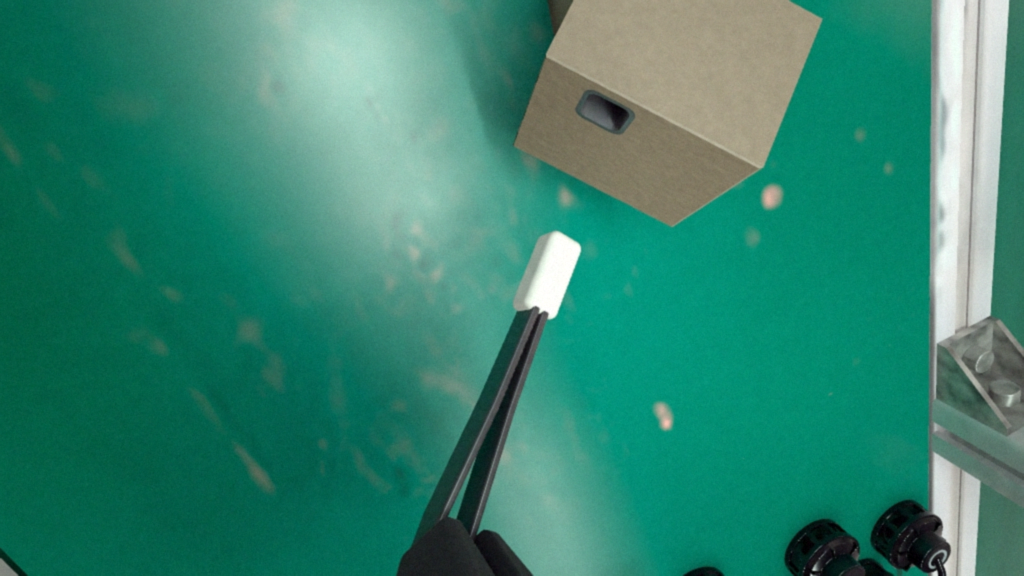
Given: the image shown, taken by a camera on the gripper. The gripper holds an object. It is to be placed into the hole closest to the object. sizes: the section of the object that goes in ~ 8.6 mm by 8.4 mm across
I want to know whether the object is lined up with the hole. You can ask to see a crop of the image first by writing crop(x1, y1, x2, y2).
crop(370, 30, 780, 440)
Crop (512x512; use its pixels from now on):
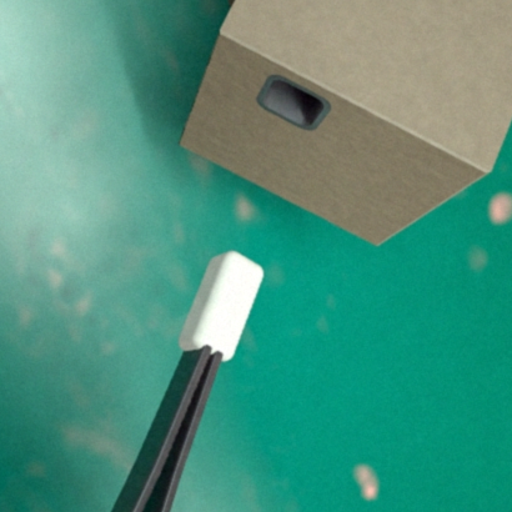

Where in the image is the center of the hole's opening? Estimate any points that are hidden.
(292, 103)

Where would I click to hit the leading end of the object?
(239, 261)

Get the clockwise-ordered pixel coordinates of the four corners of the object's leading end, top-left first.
(209, 254), (232, 245), (269, 267), (245, 275)

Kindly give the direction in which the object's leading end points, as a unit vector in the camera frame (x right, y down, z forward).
[0.36, -0.89, 0.28]

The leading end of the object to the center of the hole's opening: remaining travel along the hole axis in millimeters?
30.7 mm

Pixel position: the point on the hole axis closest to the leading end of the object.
(224, 246)

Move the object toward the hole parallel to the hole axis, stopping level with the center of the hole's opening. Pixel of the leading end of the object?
(304, 121)

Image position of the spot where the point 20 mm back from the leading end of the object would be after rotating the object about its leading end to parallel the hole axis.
(192, 359)

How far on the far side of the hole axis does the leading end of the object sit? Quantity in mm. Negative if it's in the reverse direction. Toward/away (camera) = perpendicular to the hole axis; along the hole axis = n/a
4.0

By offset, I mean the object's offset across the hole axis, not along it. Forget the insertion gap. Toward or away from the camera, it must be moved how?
Toward the camera

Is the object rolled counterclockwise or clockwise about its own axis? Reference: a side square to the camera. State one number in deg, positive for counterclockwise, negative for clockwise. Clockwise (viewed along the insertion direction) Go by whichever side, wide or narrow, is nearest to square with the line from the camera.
-24

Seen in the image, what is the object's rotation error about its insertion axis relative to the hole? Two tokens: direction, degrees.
clockwise 17

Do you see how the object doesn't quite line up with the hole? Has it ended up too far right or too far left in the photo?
It's ended up too far right.

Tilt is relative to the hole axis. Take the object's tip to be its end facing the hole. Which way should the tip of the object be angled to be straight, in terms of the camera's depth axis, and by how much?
Toward the camera, 4°

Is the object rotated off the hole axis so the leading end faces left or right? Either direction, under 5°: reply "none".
none

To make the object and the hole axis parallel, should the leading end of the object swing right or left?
right
